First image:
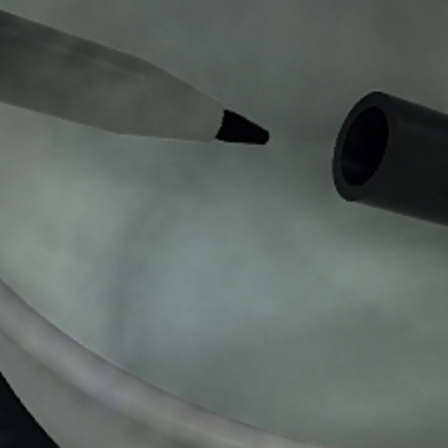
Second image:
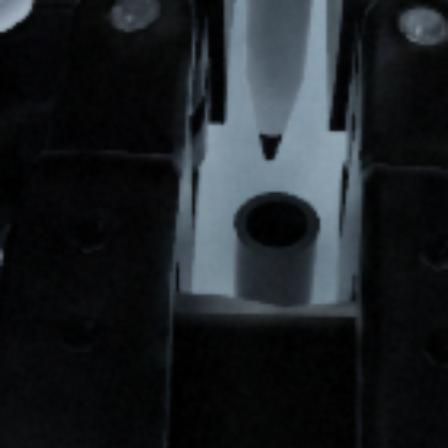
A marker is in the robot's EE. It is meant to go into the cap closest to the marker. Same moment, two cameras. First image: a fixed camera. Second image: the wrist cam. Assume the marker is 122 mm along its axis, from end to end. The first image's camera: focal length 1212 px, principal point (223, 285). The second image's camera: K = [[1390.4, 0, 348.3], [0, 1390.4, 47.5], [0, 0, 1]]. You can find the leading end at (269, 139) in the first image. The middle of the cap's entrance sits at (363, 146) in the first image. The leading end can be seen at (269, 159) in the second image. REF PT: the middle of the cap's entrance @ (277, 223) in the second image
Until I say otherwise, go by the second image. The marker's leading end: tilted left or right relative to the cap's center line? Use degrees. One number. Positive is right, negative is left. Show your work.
Leading end at (269, 159)
20 mm back along its center line: (275, 55)
If it were straight, that would be at (273, 55)
The difference has a component of 2.1 px right
At about 7.41 px/mm, that's 2.1 / 7.41 = 0.3 mm
Its tail end leans asin(0.3 / 20) = 1° that way, so its leading end points left
=> -1
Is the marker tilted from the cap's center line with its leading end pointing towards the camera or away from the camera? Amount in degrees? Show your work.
If it were straight, the marker would be seen about 44° from end-on
It's seen about 44° from end-on
Its tail end leans 44 - 44 = 0°
=> 0 degrees
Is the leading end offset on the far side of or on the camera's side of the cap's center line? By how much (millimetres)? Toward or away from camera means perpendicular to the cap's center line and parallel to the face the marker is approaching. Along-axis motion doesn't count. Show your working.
The second image: leading end at (269, 159), cap at (277, 223)
The first image: leading end at (269, 139), cap at (363, 146)
Let g be the gap along the axis, d the offset away from the second image's camera, and s the offset to the right in the second image
s ≈ -1.6 mm
In the second image it looks 9.2 mm out along the axis: 0.67 g + 0.75 d = 9.2
In the first image it looks 2.2 mm across the axis (down is positive): 0.83 d - 0.56 s = 2.2
Solving: g = 12.0 mm, d = 1.6 mm
=> far side, 1.6 mm
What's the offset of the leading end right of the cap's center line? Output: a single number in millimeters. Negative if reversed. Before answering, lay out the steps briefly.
Leading end at (269, 159), cap at (277, 223)
Gap along the axis ≈ 12.0 mm
Pushed straight in, it lands at (266, 215)
Its miss has a component of 10.6 px left
Scale that way ≈ 6.69 px/mm
Offset = 10.6 / 6.69 = 1.6 mm
=> -1.6
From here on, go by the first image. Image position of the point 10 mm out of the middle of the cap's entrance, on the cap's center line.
(289, 123)
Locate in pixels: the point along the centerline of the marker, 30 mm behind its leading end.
(8, 59)
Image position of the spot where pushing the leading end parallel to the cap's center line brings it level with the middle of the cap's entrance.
(359, 165)
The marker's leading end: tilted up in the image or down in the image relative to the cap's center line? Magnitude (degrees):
0 degrees
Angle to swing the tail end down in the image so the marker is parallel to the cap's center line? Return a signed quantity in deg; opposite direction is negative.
0
